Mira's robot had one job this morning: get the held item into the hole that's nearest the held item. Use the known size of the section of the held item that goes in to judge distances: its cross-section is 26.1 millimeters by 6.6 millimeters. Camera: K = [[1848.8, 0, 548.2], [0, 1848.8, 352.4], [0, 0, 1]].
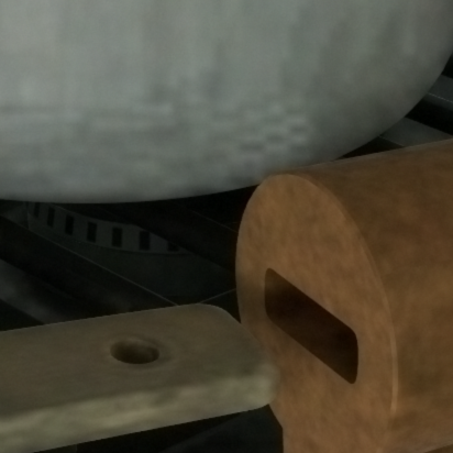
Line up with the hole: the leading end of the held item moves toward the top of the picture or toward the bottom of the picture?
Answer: up
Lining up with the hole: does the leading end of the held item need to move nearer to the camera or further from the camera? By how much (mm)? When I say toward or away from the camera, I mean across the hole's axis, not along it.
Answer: nearer, 0.3 mm
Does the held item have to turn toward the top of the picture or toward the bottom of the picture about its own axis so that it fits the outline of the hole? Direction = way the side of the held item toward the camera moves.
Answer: up
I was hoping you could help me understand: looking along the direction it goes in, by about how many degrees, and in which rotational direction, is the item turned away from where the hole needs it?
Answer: 3.1° clockwise
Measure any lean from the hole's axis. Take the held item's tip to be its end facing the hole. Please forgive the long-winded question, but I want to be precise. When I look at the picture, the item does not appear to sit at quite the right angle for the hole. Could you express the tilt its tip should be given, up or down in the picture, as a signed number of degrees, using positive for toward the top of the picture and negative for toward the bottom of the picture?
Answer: +3.8°
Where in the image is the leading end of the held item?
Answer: [255, 349]
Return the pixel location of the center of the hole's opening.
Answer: [309, 324]
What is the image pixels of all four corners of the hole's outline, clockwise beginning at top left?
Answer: [264, 263], [359, 334], [357, 389], [264, 315]
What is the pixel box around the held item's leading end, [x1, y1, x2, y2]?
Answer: [223, 306, 288, 394]
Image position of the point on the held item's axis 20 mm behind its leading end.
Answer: [135, 370]
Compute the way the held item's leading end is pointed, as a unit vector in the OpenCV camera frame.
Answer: [0.81, -0.16, 0.56]
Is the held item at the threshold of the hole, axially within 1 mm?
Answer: no
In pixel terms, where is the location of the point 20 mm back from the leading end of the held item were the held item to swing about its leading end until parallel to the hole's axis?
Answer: [137, 379]
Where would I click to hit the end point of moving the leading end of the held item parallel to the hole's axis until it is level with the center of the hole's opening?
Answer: [311, 335]
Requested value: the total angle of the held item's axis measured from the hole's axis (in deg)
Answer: 3.8°
